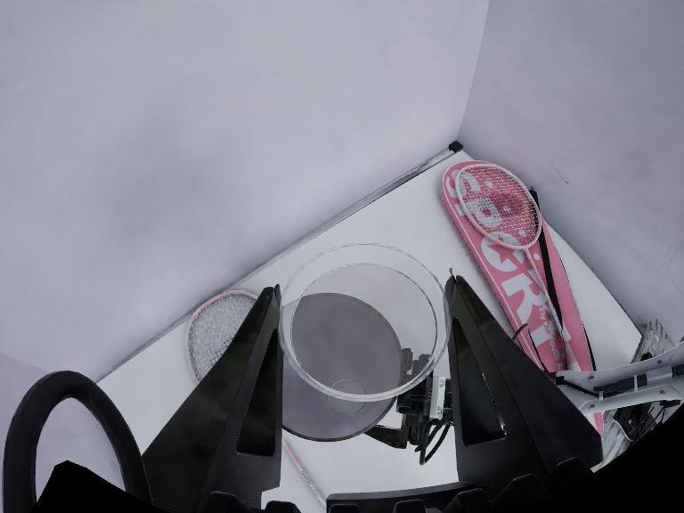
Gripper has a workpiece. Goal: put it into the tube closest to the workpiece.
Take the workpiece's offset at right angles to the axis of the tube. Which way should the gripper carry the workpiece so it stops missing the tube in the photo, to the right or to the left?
It should carry it to the left.
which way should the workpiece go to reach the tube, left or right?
left
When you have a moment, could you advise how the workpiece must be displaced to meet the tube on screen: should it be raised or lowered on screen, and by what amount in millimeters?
Lowered, 15.4 mm
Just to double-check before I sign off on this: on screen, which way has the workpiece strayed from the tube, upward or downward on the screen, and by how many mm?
Upward, 15.4 mm
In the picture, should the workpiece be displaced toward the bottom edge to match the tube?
Yes
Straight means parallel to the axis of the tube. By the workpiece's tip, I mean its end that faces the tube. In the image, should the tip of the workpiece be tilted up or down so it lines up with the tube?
up
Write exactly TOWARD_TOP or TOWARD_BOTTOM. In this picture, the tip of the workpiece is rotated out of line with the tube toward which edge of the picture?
TOWARD_BOTTOM
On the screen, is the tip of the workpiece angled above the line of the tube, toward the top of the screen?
No
